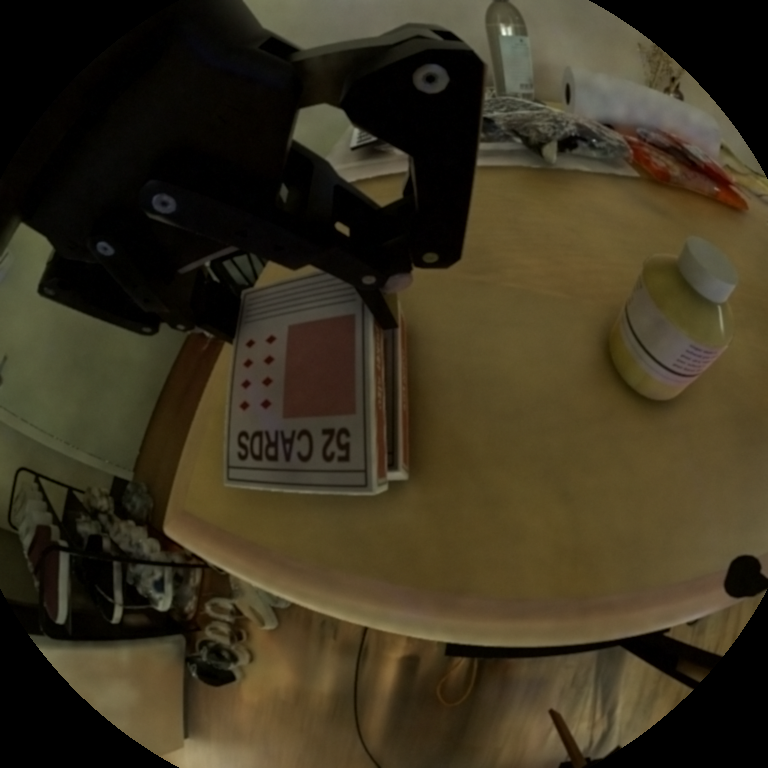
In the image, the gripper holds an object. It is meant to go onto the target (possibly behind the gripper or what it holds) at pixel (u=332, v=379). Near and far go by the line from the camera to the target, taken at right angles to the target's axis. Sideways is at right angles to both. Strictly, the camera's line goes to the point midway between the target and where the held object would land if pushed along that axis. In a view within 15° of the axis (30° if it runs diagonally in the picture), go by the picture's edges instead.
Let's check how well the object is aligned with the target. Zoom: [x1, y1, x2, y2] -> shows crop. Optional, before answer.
[170, 240, 520, 590]
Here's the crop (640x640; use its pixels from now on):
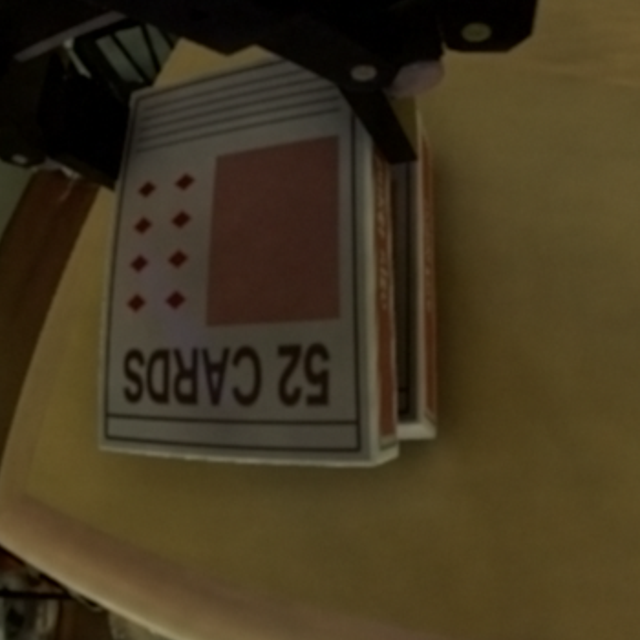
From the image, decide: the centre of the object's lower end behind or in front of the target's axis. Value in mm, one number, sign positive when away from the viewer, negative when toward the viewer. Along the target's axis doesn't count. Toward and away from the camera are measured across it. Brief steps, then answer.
Bottom at (258, 261), target at (298, 255)
Gap along the axis ≈ 12.8 mm
Pushed straight on, it lands at (280, 284)
Its miss has a component of 10.4 px toward the viewer
Scale that way ≈ 3.08 px/mm
Offset = 10.4 / 3.08 = 3.4 mm
Answer: -3.4
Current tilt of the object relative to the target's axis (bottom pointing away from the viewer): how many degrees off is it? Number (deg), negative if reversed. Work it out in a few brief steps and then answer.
Bottom at (258, 261)
10 mm back along its center line: (238, 250)
If it were straight, that would be at (238, 241)
The difference has a component of 6.1 px toward the viewer
At about 3.3 px/mm, that's 6.1 / 3.3 = 1.8 mm
Its back end leans asin(1.8 / 10) = 10° that way, so its bottom points away from the viewer
Answer: 10
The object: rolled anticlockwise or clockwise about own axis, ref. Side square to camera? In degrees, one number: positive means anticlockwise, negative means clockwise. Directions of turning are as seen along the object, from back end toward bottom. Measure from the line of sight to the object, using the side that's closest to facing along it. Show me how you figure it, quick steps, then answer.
Across its bottom, its midline runs from (258, 454) to (267, 99)
Square to the camera, that would run from (175, 424) to (349, 103)
So it's rolled about 31° anticlockwise
Answer: 31
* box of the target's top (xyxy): [168, 107, 423, 425]
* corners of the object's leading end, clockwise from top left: (167, 122), (386, 77), (399, 456), (145, 446)
